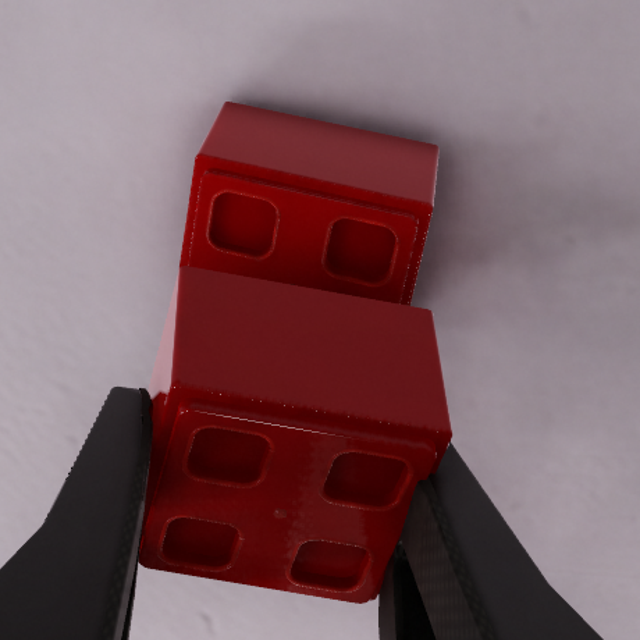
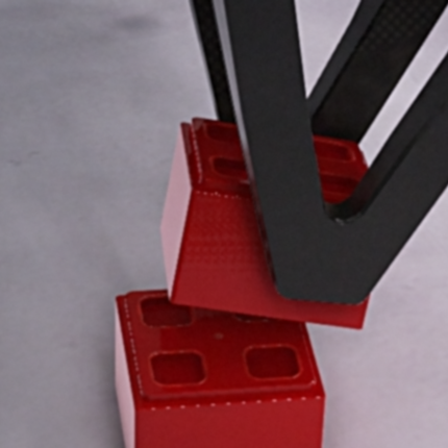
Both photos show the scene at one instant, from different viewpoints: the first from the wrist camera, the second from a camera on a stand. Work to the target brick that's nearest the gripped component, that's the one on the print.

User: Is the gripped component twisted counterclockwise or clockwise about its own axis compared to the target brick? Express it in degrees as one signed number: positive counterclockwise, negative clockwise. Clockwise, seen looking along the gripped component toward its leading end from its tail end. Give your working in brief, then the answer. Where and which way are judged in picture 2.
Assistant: Across its leading end, its midline runs from [164, 264] to [351, 291]
Matched to the target brick, that would run from [165, 267] to [349, 287]
So it's rolled about 5° clockwise
Answer: -5
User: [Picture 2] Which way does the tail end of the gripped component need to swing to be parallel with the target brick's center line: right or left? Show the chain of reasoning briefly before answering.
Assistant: Leading end at [258, 277]
10 mm back along its center line: [270, 221]
If it were straight, that would be at [260, 227]
The difference has a component of 9.4 px right
At about 6.24 px/mm, that's 9.4 / 6.24 = 1.5 mm
Its tail end leans asin(1.5 / 10) = 9° that way, so its leading end points left
Answer: left
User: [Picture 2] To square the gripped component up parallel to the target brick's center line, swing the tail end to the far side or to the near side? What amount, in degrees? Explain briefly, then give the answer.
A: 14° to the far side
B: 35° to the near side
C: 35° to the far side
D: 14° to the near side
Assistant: If it were straight, the gripped component would be seen about 54° from end-on
It's seen about 68° from end-on
Its tail end leans 68 - 54 = 14° to the far side, so its leading end points to the near side
Answer: D
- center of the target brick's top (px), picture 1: [291, 289]
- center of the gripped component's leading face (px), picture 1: [277, 375]
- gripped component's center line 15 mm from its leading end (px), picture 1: [279, 471]
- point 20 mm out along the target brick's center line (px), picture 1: [266, 373]
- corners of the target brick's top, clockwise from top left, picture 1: [200, 169], [421, 218], [378, 403], [173, 353]
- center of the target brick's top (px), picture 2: [218, 335]
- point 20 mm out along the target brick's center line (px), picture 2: [221, 235]
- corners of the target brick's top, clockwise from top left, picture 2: [122, 289], [289, 279], [318, 383], [141, 395]
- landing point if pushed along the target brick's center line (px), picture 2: [256, 329]
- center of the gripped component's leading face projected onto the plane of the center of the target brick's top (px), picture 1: [290, 331]
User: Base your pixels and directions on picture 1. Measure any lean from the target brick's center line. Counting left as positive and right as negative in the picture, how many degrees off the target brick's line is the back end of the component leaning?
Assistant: -12°
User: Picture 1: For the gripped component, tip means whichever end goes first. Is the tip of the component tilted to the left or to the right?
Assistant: The tip is tilted to the left.
